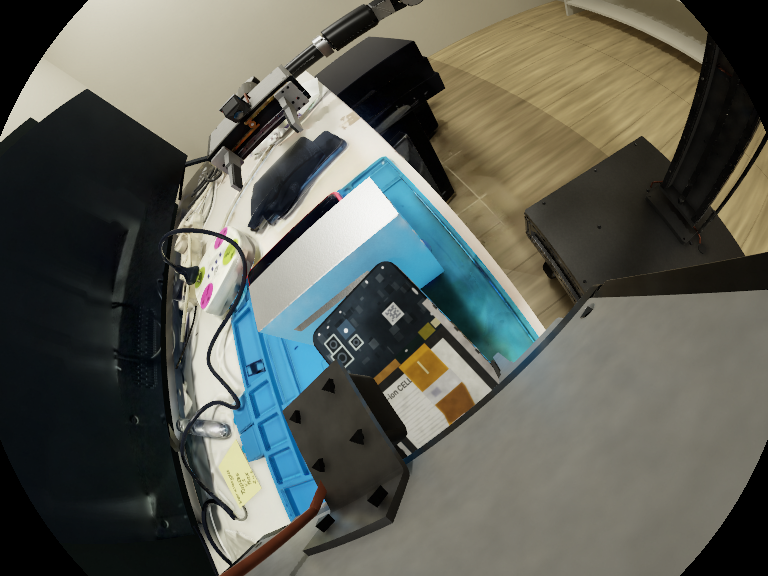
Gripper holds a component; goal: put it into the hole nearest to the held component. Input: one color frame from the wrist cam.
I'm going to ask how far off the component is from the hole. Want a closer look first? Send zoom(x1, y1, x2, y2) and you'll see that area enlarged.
zoom(170, 150, 580, 560)
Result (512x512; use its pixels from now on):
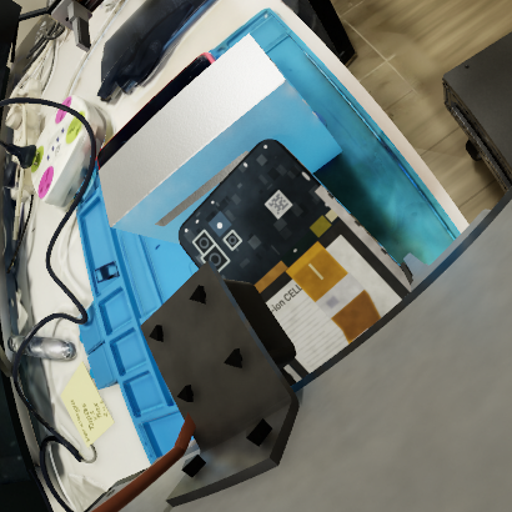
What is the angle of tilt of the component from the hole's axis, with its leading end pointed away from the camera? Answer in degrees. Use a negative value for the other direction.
-10
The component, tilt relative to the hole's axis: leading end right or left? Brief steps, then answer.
Leading end at x=220, y=186
50 mm back along its center line: x=286, y=261
If it were straight, that would be at x=261, y=272
The difference has a component of 28.6 px right
At about 2.19 px/mm, that's 28.6 / 2.19 = 13.1 mm
Its tail end leans asin(13.1 / 50) = 15° that way, so its leading end points left
Answer: Left
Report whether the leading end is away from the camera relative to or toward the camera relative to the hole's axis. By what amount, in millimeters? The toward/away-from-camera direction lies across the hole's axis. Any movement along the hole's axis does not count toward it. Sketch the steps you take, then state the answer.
Leading end at x=220, y=186, hole at x=201, y=191
Gap along the axis ≈ 17.6 mm
Pushed straight in, it lands at x=208, y=160
Its miss has a component of 25.5 px toward the camera
Scale that way ≈ 1.01 px/mm
Offset = 25.5 / 1.01 = 25.2 mm
Answer: Toward, 25.2 mm
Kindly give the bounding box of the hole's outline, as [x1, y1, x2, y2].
[154, 150, 254, 227]
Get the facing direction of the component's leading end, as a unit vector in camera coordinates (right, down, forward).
[-0.65, -0.69, 0.31]
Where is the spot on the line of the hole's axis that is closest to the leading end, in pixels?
x=211, y=215
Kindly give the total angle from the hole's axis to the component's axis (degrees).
18 degrees
